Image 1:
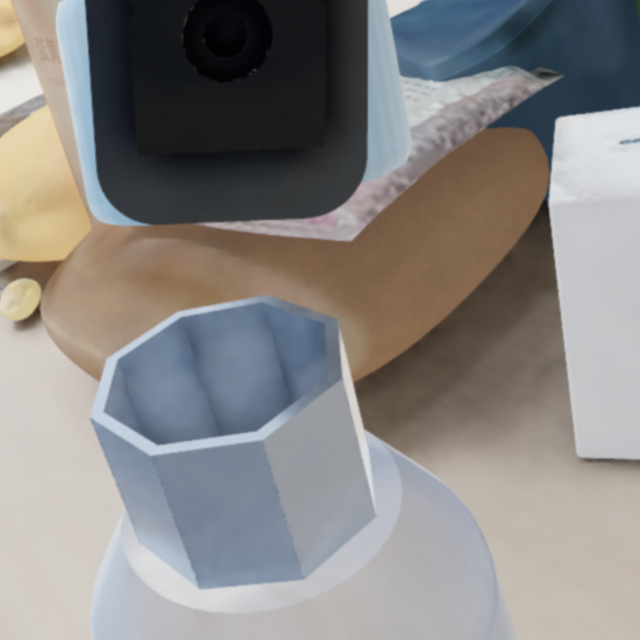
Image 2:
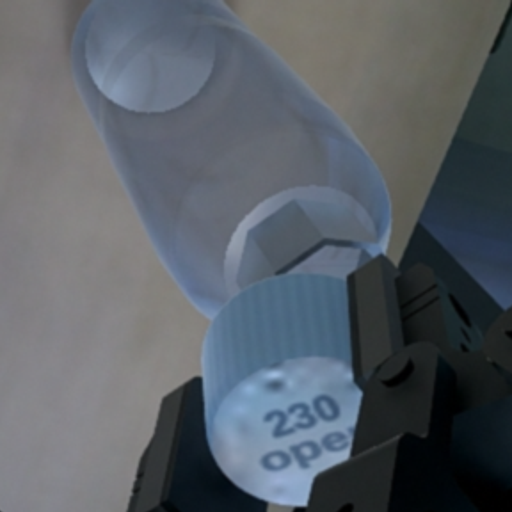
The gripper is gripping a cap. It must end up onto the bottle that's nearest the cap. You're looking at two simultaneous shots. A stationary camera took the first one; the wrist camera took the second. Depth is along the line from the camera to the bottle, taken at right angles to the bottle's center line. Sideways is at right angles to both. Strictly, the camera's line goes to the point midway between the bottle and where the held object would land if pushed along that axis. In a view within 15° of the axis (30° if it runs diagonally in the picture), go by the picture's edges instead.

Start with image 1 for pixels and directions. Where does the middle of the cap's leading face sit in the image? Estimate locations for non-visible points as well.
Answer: (247, 184)
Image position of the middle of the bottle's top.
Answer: (214, 367)
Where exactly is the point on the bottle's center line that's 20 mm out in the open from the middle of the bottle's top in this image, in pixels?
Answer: (162, 202)
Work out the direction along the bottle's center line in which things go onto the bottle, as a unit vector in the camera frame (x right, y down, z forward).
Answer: [0.30, 0.85, 0.43]
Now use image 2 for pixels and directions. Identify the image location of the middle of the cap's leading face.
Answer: (300, 351)
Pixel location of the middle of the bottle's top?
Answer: (334, 304)
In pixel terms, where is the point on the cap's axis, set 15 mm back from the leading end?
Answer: (306, 405)
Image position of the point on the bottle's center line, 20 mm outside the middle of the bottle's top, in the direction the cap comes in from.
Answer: (372, 357)
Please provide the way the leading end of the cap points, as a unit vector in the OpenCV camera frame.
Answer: [-0.12, -0.58, 0.81]
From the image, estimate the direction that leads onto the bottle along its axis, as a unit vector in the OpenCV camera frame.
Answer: [-0.36, -0.48, 0.80]
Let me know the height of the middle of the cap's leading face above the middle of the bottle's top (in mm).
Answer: 16 mm
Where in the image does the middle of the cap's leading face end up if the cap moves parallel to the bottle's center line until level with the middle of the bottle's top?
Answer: (273, 308)
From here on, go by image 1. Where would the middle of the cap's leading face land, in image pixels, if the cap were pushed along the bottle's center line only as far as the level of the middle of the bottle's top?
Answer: (280, 308)
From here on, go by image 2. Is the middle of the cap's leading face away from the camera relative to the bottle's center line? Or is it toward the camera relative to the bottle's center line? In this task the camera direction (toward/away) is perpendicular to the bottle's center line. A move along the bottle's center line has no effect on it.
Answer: toward
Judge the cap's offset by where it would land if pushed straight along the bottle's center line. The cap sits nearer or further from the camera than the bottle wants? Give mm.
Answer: Nearer, 7 mm.
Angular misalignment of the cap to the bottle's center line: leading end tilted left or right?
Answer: right
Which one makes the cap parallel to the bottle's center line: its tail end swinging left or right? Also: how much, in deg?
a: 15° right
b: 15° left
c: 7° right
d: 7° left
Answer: a
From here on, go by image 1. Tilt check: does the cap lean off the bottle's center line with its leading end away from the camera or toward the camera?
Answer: toward
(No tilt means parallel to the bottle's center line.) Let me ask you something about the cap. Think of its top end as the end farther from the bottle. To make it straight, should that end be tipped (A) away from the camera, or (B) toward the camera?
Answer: B
